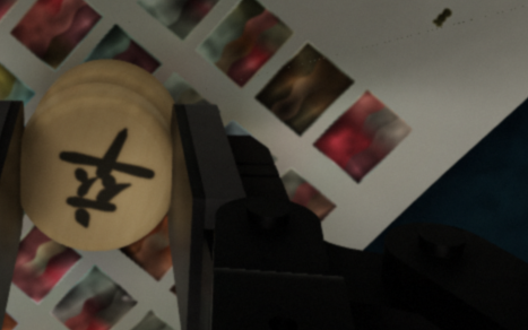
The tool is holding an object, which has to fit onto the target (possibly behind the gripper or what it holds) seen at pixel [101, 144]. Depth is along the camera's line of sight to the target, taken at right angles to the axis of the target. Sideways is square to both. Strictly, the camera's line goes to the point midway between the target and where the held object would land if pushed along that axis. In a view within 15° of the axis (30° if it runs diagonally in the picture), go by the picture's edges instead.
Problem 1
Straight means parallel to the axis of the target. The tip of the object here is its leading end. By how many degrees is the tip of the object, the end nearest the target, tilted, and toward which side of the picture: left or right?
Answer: 8° to the left

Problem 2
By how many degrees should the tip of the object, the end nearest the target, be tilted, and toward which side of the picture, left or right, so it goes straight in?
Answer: 8° to the right

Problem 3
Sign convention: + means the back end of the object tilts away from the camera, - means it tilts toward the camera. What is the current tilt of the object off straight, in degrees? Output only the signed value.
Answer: -7

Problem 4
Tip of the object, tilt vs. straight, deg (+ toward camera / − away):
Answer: -7°

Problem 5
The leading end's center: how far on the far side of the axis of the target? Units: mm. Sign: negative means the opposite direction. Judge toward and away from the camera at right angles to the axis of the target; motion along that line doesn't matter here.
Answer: 0

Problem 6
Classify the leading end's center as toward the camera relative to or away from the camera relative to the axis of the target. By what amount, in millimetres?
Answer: 0 mm
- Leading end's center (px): (97, 156)
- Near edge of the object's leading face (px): (130, 87)
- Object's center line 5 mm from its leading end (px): (96, 166)
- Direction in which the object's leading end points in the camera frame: [-0.03, -0.18, 0.98]
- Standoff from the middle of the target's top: 6 mm
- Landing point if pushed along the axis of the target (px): (103, 143)
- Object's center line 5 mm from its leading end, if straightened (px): (91, 167)
